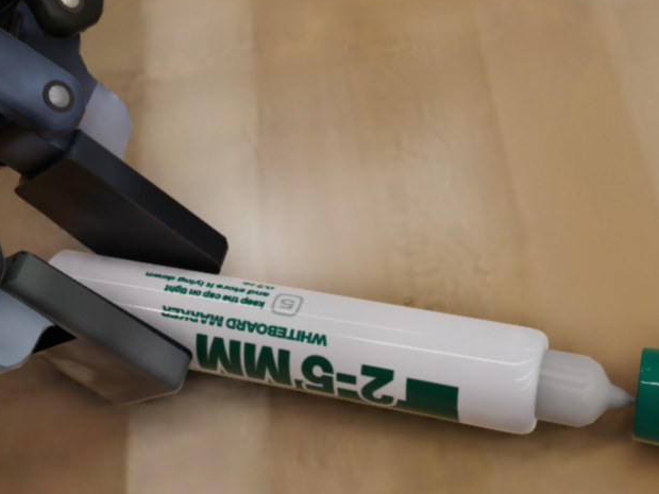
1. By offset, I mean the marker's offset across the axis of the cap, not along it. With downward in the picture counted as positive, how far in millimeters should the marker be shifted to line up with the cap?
-1 mm
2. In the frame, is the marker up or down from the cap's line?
It's down from the line in the frame.
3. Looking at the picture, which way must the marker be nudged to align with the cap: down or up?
Up
